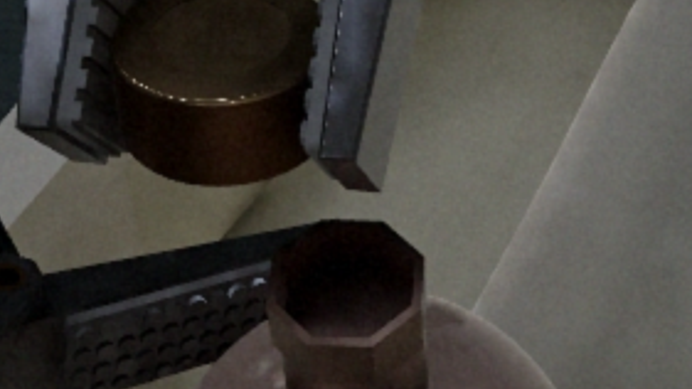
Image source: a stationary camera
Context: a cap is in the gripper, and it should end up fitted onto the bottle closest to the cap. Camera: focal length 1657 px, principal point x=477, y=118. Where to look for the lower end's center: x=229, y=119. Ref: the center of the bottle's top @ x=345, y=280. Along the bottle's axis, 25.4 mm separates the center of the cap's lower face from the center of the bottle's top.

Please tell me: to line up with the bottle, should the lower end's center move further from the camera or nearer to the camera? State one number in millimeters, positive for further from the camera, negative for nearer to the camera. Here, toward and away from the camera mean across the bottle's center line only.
-11.1
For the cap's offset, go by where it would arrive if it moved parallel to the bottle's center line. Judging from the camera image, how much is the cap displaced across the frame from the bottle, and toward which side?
12.7 mm toward the left
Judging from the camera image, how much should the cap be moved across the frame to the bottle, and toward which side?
12.7 mm toward the right
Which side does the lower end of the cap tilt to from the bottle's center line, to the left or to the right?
left
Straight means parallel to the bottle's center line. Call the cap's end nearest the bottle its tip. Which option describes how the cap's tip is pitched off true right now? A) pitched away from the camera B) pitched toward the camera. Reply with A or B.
B
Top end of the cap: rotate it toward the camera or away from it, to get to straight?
Toward
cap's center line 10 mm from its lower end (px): x=223, y=60
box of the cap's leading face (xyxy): [120, 56, 336, 189]
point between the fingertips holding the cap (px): x=209, y=138
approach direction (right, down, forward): [0.01, 0.67, 0.75]
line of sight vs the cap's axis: 52°
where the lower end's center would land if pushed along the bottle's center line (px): x=249, y=234
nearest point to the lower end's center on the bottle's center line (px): x=332, y=167
